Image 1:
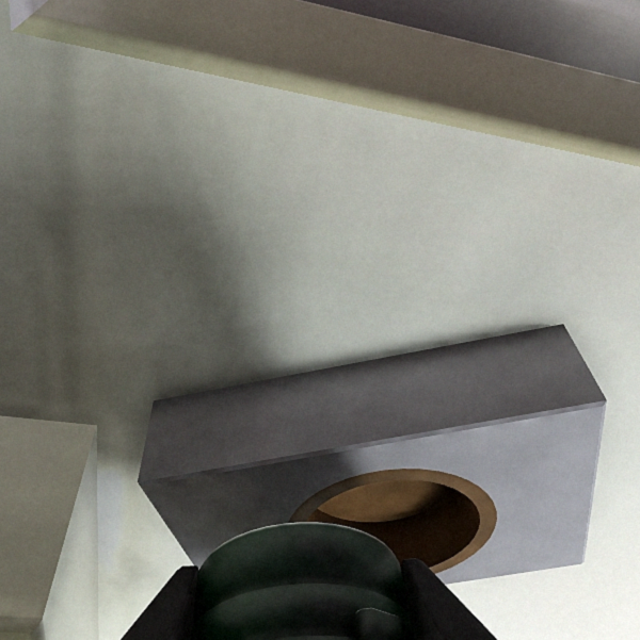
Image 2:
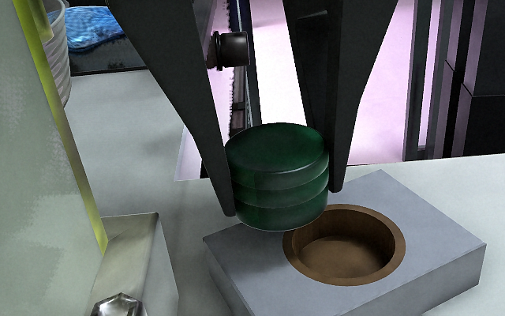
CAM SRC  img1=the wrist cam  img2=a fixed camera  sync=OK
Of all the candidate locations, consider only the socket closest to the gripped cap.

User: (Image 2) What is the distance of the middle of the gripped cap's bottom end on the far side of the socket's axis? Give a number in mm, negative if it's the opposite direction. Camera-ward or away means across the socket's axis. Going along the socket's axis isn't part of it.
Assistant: 6
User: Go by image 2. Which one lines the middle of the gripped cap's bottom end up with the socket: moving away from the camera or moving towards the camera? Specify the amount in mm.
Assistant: towards, 6 mm
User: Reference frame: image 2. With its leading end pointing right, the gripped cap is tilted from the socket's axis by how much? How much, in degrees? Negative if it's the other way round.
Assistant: -0.1
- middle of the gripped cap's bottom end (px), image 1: (299, 577)
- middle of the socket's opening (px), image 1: (390, 532)
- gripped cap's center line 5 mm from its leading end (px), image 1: (300, 606)
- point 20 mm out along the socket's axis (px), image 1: (408, 637)
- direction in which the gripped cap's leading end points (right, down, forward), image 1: [-0.05, -0.62, 0.78]
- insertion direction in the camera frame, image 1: [-0.05, -0.63, 0.78]
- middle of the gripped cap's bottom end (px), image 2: (278, 200)
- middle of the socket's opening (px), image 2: (342, 240)
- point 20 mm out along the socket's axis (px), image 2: (342, 194)
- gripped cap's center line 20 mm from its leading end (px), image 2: (275, 151)
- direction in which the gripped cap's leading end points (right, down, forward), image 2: [0.09, 0.85, 0.52]
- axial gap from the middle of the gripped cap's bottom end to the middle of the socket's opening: 14 mm
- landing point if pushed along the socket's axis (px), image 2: (281, 231)
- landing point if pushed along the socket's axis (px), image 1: (296, 502)
